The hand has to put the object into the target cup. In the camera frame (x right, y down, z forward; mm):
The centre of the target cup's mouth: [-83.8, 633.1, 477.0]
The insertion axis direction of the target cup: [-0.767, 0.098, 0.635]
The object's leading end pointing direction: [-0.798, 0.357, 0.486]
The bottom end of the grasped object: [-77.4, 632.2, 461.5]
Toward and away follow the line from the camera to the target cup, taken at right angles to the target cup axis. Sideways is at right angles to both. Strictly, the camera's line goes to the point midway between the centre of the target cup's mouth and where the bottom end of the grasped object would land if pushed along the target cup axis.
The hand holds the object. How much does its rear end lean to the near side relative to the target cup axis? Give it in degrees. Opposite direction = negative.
+10
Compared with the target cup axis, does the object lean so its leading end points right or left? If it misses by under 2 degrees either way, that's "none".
left
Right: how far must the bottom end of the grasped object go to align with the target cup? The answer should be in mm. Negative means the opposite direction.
+7
